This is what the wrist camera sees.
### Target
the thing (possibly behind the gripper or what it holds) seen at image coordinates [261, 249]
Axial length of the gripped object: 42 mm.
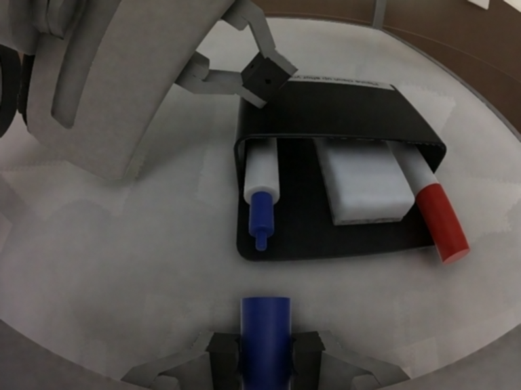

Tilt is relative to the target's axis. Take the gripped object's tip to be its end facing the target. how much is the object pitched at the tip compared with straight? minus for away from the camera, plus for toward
+8°
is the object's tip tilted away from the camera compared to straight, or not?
no
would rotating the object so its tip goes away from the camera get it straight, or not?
yes
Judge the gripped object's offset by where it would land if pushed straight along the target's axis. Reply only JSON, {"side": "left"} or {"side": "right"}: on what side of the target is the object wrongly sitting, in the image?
{"side": "right"}
